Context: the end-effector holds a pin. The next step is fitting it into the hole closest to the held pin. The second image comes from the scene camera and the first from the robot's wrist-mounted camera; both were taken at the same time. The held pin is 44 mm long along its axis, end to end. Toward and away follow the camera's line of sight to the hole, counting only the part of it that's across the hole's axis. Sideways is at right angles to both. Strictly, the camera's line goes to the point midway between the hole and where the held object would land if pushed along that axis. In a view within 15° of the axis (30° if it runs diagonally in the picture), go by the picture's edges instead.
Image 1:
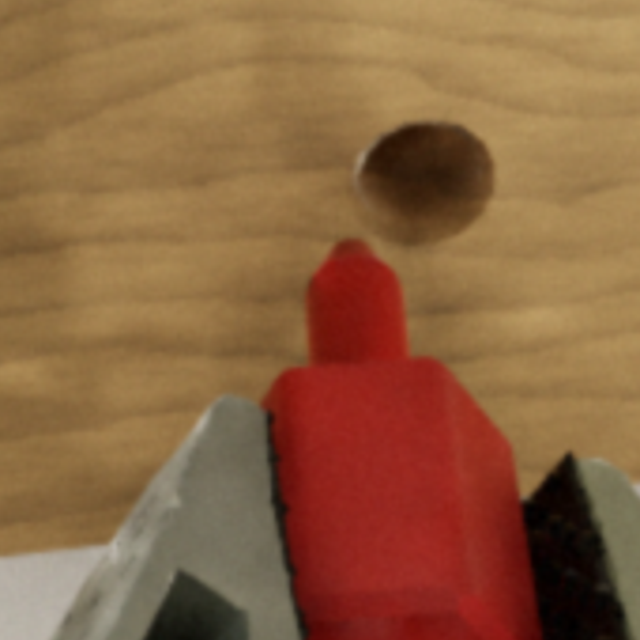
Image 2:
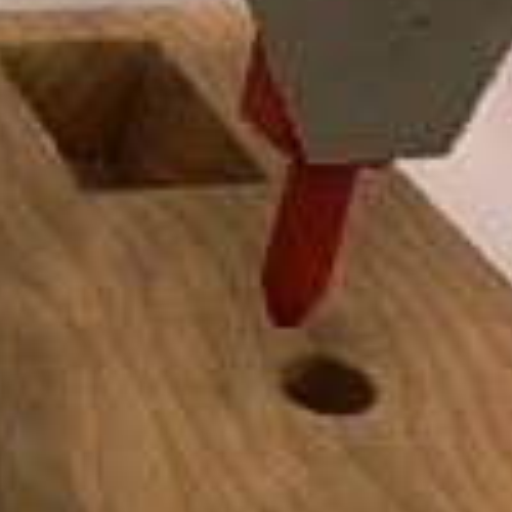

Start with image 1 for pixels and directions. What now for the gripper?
Tilt the pin's back end 5° right, pivoting on its leading end. Shift the pin 6.4 mm right and 1.6 mm towards the camera. Then push it straight in.
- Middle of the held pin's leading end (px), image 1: [350, 255]
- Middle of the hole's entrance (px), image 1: [421, 183]
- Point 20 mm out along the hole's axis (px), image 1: [472, 352]
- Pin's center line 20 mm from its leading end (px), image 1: [365, 436]
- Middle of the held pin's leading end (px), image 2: [283, 323]
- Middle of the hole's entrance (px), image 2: [323, 384]
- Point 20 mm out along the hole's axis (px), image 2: [381, 223]
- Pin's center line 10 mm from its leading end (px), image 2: [305, 240]
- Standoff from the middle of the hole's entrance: 3.9 mm
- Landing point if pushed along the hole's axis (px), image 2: [274, 352]
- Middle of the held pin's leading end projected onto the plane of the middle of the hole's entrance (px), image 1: [343, 224]
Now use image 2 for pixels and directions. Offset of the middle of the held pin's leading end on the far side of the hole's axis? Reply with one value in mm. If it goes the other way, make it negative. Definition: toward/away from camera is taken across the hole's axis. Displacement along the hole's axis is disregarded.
3.2
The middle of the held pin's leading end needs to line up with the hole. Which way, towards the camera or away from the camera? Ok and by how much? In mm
3.2 mm towards
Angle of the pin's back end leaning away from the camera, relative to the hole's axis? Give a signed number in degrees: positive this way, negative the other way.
4
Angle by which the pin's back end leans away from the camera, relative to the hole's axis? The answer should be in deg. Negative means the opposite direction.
4
